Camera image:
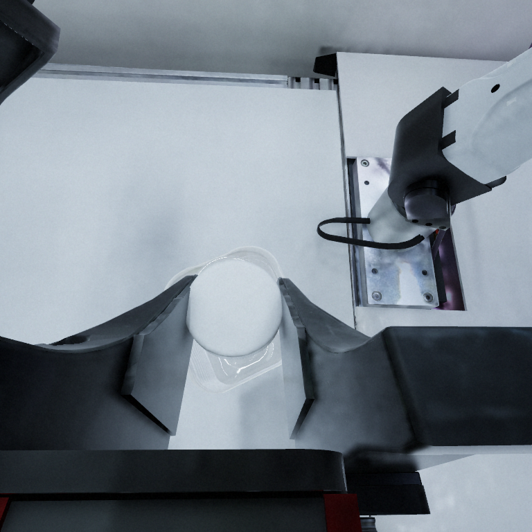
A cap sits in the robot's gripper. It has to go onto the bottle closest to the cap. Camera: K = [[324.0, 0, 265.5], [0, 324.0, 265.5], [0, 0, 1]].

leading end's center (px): (235,311)
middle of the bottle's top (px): (229,291)
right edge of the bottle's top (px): (268,291)
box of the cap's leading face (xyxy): [188, 268, 281, 359]
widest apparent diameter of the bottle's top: 78 px
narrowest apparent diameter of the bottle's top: 74 px
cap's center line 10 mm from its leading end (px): (234,306)
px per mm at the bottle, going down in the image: 2.1
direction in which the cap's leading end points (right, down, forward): [-0.04, 0.34, 0.94]
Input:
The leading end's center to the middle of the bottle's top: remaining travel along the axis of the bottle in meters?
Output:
Unclear from nearly end-on: about 0.0030 to 0.0190 m. A look from the side would settle it.
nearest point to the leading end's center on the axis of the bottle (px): (228,287)
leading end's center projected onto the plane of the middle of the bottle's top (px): (236,314)
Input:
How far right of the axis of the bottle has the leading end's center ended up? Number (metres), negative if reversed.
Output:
+0.0034
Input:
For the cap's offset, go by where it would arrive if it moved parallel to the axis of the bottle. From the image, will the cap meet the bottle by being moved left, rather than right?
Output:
Yes
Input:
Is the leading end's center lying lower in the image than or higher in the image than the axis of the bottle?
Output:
lower
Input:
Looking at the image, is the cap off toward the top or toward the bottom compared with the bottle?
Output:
It's off toward the bottom of the image.
